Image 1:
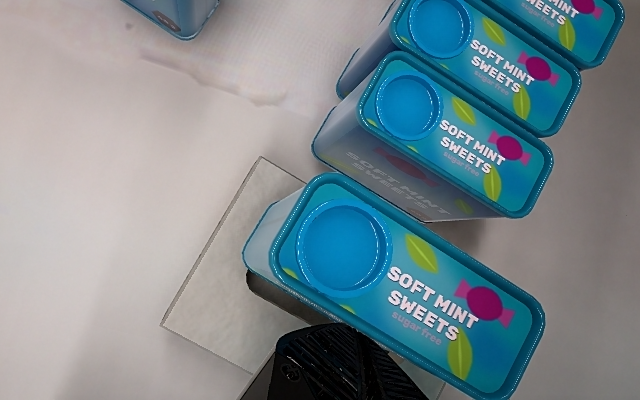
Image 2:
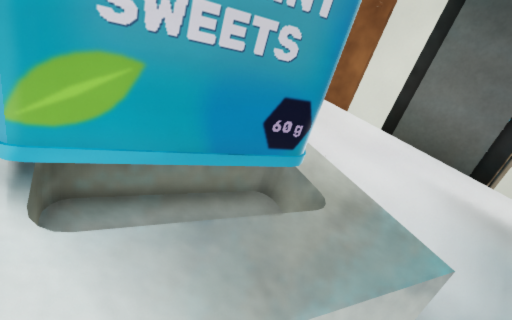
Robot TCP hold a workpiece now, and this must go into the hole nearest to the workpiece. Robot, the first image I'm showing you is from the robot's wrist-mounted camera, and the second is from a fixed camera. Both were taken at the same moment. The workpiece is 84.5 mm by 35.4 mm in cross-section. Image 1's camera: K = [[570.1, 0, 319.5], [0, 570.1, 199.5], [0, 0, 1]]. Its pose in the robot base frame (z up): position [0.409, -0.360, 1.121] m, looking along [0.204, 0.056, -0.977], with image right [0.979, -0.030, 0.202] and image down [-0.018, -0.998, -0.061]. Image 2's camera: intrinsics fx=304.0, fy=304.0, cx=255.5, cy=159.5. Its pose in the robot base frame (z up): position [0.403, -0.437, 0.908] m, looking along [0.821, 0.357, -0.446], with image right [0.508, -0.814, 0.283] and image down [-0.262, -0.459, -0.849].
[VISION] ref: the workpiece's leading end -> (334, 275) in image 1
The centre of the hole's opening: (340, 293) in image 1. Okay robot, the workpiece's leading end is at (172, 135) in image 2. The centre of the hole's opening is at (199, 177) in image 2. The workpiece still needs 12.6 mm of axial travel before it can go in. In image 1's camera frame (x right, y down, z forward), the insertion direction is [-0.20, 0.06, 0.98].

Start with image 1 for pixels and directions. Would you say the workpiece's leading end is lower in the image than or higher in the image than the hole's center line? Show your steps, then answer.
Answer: Leading end at (334, 275), hole at (340, 293)
Gap along the axis ≈ 12.6 mm
Pushed straight in, it lands at (328, 273)
Its miss has a component of 19.7 px toward the top of the picture
Scale that way ≈ 2.1 px/mm
Offset = 19.7 / 2.1 = 9.4 mm
So: Higher
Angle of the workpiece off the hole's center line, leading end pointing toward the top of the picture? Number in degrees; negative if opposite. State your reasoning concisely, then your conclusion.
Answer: Leading end at (334, 275)
50 mm back along its center line: (365, 281)
If it were straight, that would be at (364, 284)
The difference has a component of 3.4 px toward the top of the picture
At about 2.71 px/mm, that's 3.4 / 2.71 = 1.3 mm
Its back end leans asin(1.3 / 50) = 1° that way, so its leading end points toward the bottom of the picture
So: -1
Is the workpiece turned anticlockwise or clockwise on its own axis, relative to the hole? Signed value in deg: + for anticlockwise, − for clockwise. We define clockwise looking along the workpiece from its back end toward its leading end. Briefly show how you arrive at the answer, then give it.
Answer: Across its leading end, its midline runs from (314, 309) to (353, 242)
Matched to the hole, that would run from (315, 310) to (352, 241)
So it's rolled about 2° clockwise
So: -2
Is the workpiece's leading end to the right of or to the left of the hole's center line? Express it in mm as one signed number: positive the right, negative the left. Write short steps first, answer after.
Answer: Leading end at (334, 275), hole at (340, 293)
Gap along the axis ≈ 12.6 mm
Pushed straight in, it lands at (328, 273)
Its miss has a component of 12.4 px to the left
Scale that way ≈ 2.03 px/mm
Offset = 12.4 / 2.03 = 6.1 mm
So: -6.1
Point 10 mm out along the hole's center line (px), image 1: (345, 295)
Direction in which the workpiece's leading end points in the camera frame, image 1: [-0.21, 0.09, 0.97]
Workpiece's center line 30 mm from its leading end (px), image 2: (189, 32)
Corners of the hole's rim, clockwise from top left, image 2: (39, 141), (280, 151), (336, 208), (20, 236)
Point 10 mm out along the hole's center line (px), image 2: (206, 151)
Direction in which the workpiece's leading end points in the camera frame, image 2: [-0.27, 0.86, 0.43]
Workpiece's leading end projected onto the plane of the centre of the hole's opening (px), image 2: (166, 169)
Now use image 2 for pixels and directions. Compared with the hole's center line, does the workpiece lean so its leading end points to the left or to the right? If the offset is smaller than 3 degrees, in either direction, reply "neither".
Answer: neither
